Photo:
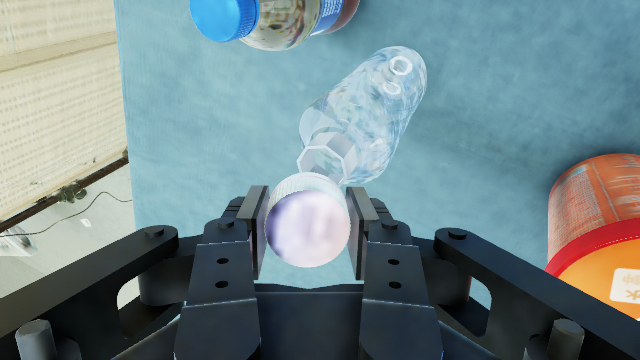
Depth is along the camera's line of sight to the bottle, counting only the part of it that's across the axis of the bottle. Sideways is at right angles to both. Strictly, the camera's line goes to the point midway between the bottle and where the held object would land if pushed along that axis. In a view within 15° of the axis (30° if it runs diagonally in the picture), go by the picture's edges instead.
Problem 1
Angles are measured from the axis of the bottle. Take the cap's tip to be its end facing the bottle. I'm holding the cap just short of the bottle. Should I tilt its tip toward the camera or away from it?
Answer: Toward the camera.
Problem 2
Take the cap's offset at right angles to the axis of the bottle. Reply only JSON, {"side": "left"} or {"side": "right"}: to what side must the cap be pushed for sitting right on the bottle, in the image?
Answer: {"side": "left"}
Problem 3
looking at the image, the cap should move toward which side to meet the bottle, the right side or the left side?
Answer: the left side
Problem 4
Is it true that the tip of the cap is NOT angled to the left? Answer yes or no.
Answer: no
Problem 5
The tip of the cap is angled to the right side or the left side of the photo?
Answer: It is angled to the left side.
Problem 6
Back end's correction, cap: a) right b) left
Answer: b
